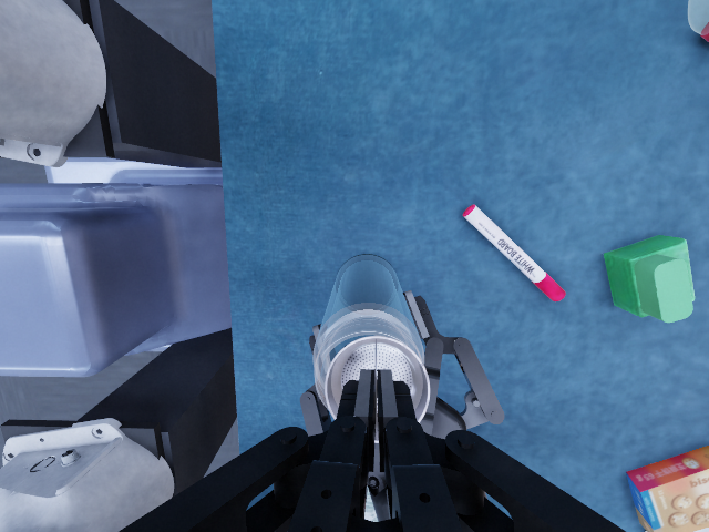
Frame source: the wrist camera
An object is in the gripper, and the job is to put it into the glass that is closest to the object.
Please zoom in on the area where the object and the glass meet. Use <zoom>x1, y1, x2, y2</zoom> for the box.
<zoom>280, 260, 500, 480</zoom>
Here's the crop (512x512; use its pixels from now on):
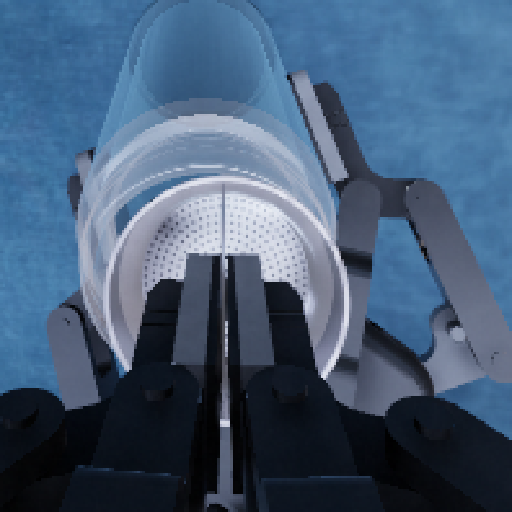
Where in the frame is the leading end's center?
(224, 278)
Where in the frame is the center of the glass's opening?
(206, 280)
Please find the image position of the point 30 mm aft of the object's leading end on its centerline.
(226, 328)
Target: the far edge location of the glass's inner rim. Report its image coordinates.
(211, 380)
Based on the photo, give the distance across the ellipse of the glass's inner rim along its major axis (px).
231 px
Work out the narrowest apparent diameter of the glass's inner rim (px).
202 px
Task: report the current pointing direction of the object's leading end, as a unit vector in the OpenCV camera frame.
[0.06, 0.05, 1.00]
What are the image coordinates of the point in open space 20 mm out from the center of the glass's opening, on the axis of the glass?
(208, 335)
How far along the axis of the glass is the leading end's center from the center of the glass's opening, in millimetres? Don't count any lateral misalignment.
9.2 mm
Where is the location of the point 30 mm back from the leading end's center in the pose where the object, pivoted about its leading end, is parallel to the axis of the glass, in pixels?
(231, 371)
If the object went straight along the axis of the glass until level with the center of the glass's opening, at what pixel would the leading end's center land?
(223, 256)
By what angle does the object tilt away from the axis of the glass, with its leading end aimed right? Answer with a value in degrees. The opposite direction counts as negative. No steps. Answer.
+1.0
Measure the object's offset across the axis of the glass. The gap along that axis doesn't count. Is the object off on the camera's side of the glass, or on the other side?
the camera's side
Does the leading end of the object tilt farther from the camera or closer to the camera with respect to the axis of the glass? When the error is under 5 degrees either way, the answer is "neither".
farther
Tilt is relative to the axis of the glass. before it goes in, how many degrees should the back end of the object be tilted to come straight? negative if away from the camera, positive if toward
-16.2°
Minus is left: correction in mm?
-4.2 mm
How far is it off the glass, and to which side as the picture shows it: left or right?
4.2 mm to the right
